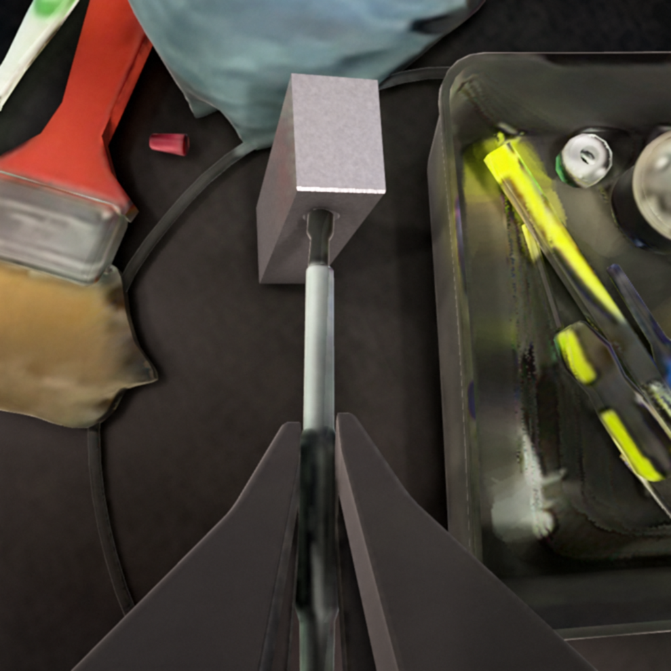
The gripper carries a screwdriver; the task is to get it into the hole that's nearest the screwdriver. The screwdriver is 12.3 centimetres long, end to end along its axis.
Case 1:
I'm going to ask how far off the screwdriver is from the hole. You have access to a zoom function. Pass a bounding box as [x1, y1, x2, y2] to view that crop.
[230, 170, 390, 330]
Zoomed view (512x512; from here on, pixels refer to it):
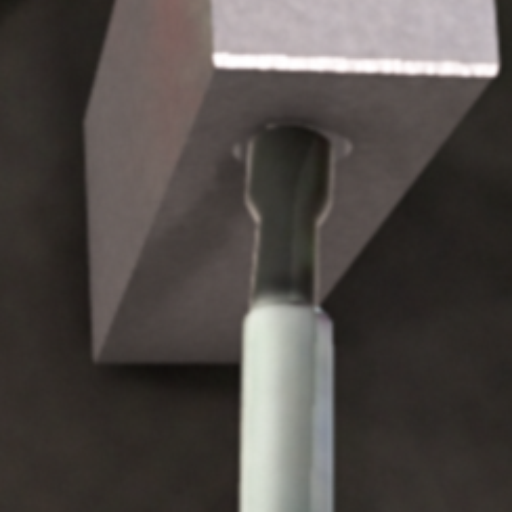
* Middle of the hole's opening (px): (292, 150)
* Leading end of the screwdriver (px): (291, 141)
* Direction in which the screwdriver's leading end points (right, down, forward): [0.00, -0.93, 0.36]
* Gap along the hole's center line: 1.0 mm
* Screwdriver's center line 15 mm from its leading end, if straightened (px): (302, 346)
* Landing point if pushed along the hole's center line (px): (290, 128)
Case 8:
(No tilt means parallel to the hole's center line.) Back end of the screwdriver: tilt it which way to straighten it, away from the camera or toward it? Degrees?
Away from the camera, 12°
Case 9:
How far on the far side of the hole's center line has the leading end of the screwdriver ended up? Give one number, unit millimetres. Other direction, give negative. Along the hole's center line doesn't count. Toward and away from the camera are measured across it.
-4.4
